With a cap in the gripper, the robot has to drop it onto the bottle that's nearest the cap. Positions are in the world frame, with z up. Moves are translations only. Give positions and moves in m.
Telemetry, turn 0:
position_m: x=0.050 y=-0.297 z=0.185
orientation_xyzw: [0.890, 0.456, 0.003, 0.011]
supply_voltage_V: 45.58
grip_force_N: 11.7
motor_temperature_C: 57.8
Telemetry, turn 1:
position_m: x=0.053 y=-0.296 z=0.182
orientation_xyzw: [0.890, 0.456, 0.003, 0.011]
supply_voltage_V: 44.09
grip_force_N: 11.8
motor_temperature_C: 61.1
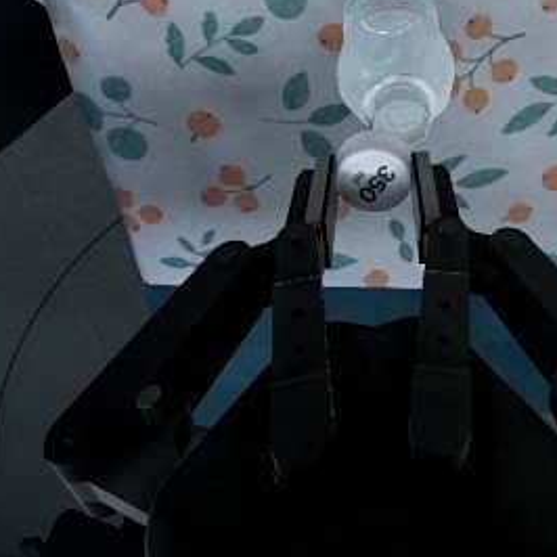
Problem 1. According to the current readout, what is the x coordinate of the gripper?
0.053 m
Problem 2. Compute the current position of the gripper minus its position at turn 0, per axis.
x=0.003 y=0.001 z=-0.003
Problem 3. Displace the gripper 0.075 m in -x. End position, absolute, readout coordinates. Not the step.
x=-0.022 y=-0.296 z=0.182
